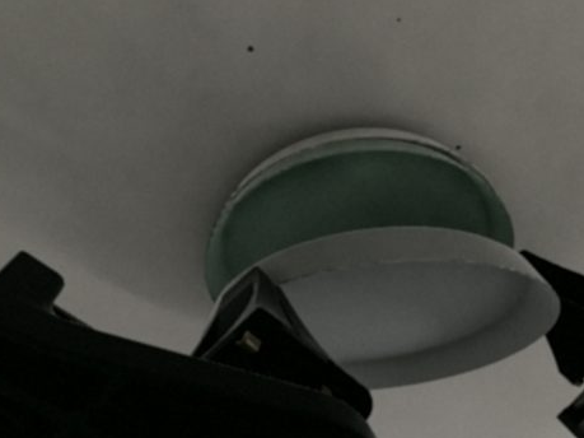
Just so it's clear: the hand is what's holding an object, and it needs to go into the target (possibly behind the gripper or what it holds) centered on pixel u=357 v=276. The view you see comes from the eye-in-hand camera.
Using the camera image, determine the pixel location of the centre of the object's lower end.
(369, 308)
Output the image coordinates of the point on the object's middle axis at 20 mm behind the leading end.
(375, 343)
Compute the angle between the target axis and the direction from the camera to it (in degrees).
51°
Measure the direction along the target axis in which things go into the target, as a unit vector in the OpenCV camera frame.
[-0.06, -0.64, 0.77]
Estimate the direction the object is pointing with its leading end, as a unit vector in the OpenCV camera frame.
[-0.06, -0.78, 0.62]
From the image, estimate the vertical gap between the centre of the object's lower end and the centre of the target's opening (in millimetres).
22.0 mm
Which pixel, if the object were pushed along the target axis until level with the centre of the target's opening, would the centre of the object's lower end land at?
(363, 278)
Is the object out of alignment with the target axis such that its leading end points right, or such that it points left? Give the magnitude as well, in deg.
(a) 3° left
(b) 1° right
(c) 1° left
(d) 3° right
d
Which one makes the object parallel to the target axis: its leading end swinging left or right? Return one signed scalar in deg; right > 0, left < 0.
-3
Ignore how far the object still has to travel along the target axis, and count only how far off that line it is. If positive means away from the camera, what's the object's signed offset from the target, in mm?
+3.1 mm
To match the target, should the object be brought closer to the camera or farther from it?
Closer
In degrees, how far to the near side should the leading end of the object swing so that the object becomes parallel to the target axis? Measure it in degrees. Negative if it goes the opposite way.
-12
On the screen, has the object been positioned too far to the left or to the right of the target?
It has been positioned too far to the right.
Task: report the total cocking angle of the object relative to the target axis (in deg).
12°
